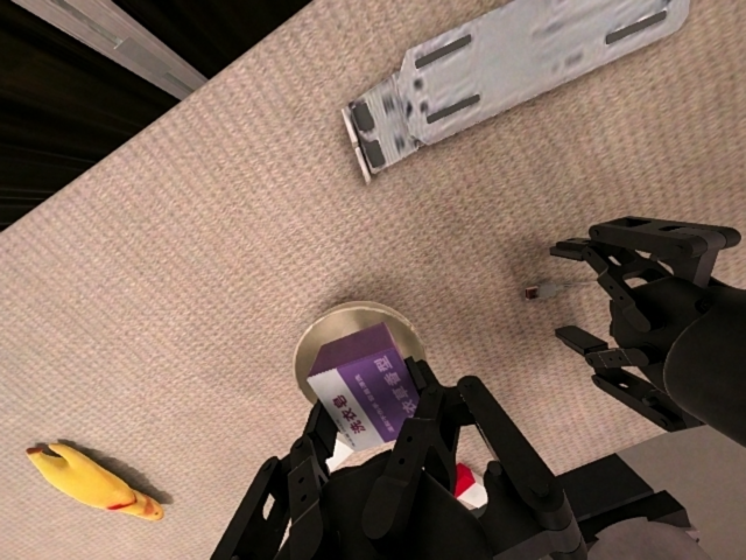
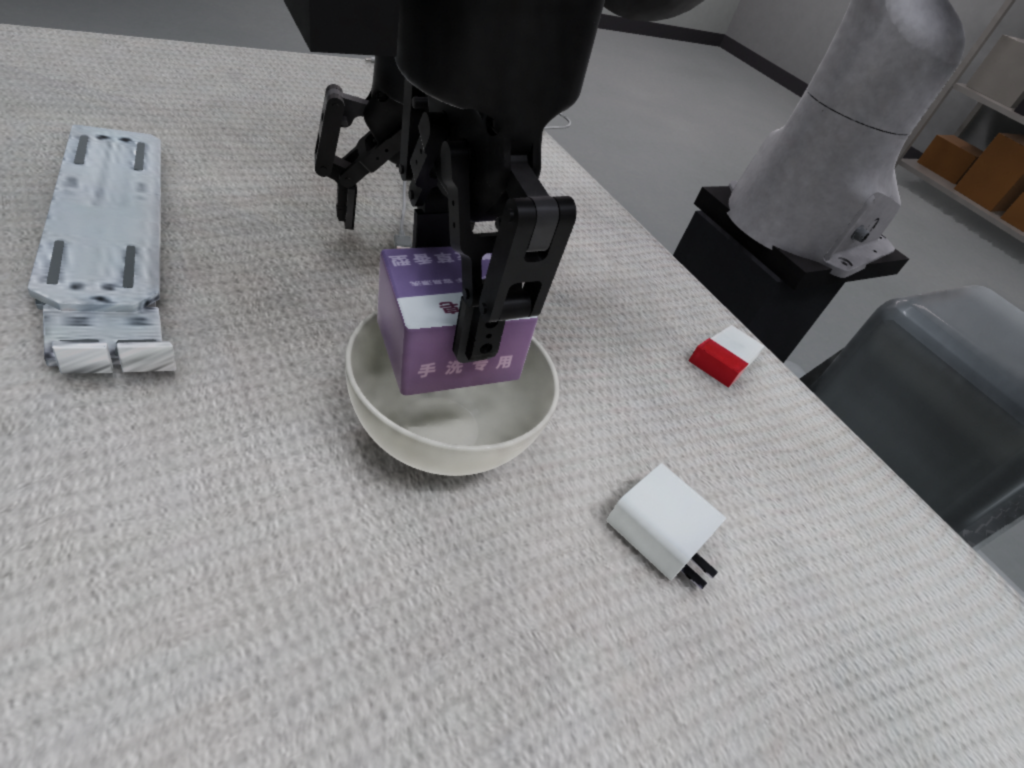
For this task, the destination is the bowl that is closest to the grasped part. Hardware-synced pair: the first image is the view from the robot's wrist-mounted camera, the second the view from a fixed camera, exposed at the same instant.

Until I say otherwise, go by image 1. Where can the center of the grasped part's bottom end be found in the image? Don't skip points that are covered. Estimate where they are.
(369, 365)
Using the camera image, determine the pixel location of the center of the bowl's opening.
(361, 370)
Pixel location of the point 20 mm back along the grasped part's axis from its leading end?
(369, 381)
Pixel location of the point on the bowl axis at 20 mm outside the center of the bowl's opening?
(360, 387)
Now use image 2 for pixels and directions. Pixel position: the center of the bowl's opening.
(456, 364)
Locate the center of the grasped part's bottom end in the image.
(447, 350)
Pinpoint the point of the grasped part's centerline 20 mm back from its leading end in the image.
(454, 324)
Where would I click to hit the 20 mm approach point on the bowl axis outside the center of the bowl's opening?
(464, 337)
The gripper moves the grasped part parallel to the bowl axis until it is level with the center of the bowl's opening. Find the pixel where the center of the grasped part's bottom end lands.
(447, 352)
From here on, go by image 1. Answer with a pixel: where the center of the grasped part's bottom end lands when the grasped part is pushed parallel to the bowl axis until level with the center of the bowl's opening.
(369, 364)
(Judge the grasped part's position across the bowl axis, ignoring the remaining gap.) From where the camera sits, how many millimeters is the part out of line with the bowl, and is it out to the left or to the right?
7.7 mm, to the right
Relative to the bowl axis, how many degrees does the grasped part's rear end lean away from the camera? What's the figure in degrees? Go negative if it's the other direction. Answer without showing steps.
0
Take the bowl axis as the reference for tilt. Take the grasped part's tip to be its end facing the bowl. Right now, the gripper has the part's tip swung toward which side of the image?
Right
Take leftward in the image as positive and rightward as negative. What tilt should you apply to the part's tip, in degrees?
2°
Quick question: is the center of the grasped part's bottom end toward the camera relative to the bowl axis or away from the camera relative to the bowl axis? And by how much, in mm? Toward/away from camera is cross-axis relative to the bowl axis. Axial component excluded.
6.6 mm toward
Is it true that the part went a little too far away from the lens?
No
